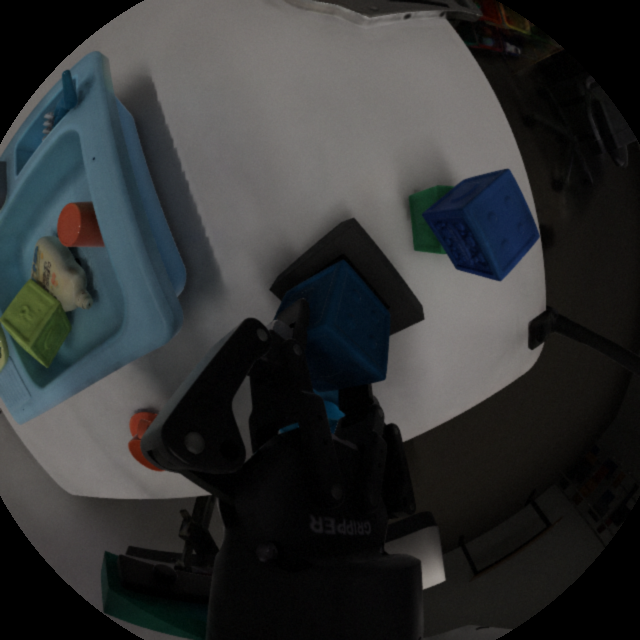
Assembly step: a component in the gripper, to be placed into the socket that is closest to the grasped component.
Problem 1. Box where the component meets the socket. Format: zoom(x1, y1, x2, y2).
zoom(210, 170, 470, 430)
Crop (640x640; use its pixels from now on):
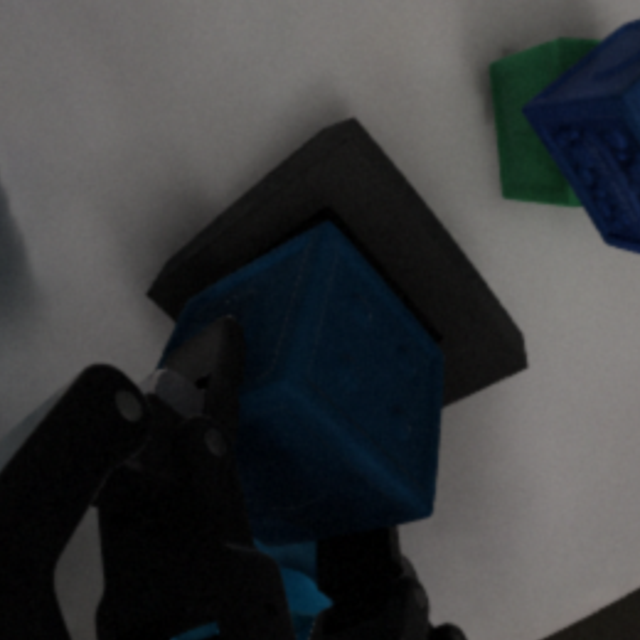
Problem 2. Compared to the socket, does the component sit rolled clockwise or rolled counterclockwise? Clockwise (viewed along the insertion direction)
Clockwise
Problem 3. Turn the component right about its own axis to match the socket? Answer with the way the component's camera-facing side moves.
No
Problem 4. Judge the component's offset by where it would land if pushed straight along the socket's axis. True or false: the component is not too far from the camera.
True
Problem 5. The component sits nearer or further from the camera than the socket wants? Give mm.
Nearer, 7 mm.
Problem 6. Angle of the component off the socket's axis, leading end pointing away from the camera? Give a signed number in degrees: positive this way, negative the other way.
-8
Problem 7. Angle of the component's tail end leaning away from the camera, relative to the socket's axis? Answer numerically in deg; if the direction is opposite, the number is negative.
8
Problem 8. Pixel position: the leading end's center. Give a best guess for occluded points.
(315, 324)
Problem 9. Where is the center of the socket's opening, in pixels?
(318, 318)
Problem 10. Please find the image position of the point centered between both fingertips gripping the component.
(286, 403)
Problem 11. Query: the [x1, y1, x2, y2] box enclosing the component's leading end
[185, 214, 446, 405]
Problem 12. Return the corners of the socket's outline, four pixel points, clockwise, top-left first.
(194, 299), (328, 203), (444, 339), (309, 409)
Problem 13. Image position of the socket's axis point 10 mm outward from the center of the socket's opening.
(313, 338)
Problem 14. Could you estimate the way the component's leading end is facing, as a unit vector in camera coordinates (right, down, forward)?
[0.22, -0.74, 0.63]
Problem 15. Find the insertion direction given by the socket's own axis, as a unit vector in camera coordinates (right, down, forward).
[0.21, -0.65, 0.73]
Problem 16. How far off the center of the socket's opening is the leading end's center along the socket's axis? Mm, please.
12 mm
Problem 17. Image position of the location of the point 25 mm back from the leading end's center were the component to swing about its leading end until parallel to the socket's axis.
(300, 382)
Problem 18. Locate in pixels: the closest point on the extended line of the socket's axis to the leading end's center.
(311, 343)
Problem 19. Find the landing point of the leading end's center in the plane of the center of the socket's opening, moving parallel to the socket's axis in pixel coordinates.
(321, 299)
